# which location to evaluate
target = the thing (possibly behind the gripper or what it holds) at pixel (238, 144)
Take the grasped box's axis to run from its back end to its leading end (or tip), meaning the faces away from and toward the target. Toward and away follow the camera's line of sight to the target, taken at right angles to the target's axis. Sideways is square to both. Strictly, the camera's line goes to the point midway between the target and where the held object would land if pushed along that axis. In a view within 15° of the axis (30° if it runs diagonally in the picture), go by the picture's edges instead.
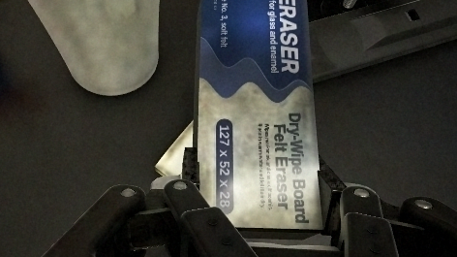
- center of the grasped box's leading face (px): (244, 114)
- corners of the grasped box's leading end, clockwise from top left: (197, 13), (290, 12), (303, 241), (189, 236)
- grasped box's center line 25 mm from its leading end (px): (250, 93)
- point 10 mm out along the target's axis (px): (240, 138)
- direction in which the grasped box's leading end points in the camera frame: [0.07, 0.30, 0.95]
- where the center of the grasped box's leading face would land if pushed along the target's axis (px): (227, 159)
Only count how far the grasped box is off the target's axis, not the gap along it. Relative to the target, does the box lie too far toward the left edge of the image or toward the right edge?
It lies too far toward the left edge.
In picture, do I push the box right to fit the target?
Yes
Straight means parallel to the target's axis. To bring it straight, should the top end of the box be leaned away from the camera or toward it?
Lean it 7 degrees away from the camera.
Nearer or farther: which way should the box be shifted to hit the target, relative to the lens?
Farther
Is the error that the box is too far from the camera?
No
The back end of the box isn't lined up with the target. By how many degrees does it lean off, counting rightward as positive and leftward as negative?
-2°
